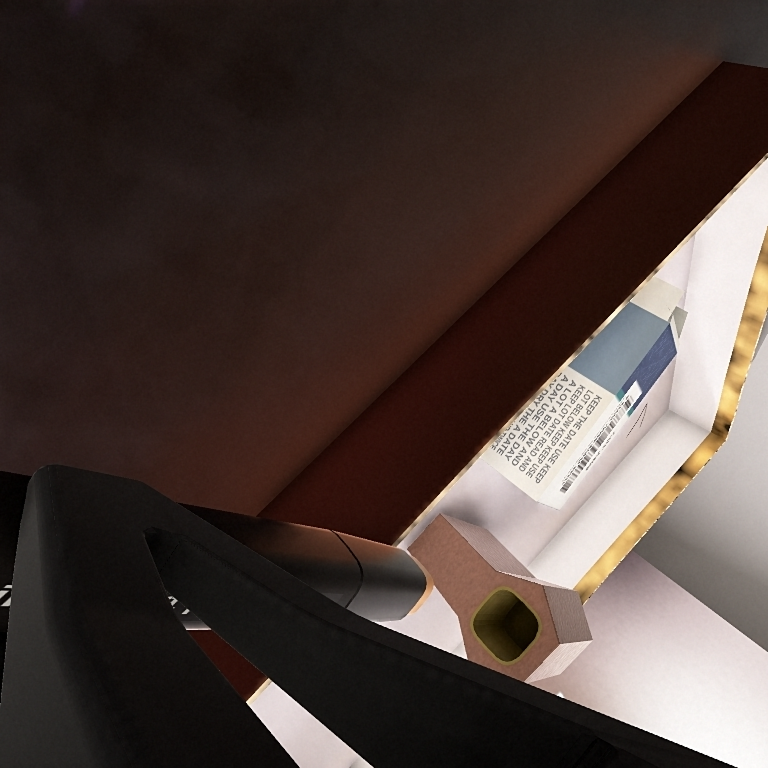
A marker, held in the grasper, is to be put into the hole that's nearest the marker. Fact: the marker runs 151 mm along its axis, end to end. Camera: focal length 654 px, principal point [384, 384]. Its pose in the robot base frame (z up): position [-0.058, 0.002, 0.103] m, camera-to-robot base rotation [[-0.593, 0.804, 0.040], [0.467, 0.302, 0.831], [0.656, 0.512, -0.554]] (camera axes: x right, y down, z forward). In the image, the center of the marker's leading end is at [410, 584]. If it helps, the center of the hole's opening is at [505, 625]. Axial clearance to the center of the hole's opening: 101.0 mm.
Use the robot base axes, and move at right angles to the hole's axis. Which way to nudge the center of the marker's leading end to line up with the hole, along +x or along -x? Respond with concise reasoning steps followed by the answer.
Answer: Move toward the bottom of the picture ≈ 9.1 mm, along [0.77, 0.00, 0.64]
Move to the far side ≈ 11.8 mm, along [0.64, 0.00, -0.77]
x: 9.1 × 0.77 + 11.8 × 0.64 = 14.6 mm
So: +x

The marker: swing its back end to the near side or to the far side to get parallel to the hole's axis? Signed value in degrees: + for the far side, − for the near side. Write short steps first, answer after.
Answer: If it were straight, the marker would be seen about 26° from end-on
It's seen about 31° from end-on
Its back end leans 31 - 26 = 5° to the far side, so its leading end points to the near side
So: -5

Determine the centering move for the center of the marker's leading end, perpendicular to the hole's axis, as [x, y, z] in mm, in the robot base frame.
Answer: [14.5, 0.0, -3.4]

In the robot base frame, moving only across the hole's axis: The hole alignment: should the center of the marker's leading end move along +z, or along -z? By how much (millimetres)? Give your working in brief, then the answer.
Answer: Move toward the bottom of the picture ≈ 9.1 mm, along [0.77, 0.00, 0.64]
Move to the far side ≈ 11.8 mm, along [0.64, 0.00, -0.77]
z: 9.1 × 0.64 + 11.8 × -0.77 = -3.3 mm
So: 3.3 mm -z

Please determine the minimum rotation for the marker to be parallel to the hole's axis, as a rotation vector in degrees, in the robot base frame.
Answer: [-4, 0, -4]

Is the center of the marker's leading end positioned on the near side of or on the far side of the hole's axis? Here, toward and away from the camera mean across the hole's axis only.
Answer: near side

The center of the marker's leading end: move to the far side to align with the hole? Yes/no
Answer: yes

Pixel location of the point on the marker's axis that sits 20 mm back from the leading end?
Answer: [355, 580]

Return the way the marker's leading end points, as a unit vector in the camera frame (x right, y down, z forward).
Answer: [0.55, 0.29, 0.79]

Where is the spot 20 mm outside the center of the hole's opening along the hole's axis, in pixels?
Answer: [485, 625]

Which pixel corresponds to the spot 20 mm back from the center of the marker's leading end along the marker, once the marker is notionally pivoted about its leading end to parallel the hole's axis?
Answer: [364, 579]

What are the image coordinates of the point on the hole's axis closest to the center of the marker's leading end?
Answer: [359, 627]

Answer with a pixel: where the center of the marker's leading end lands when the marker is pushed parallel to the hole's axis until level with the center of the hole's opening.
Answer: [538, 598]
